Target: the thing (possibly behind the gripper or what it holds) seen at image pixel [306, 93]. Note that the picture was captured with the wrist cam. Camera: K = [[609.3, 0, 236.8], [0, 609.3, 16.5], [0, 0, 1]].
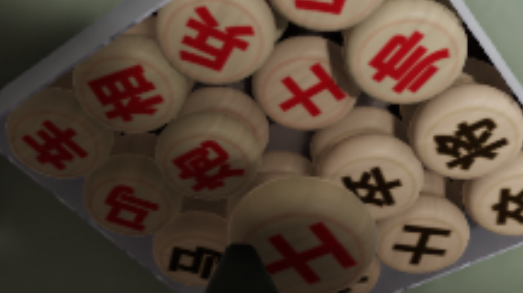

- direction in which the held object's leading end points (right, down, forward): [0.08, -0.51, 0.86]
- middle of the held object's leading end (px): [301, 220]
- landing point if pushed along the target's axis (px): [296, 89]
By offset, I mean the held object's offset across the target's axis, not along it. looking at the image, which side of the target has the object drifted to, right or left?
left
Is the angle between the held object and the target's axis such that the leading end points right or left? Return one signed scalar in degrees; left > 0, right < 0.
-1
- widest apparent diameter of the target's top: 103 px
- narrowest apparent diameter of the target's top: 81 px
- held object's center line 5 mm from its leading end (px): [301, 242]
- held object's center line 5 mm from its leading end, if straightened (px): [302, 242]
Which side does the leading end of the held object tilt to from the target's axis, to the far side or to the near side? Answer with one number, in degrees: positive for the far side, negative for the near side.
1
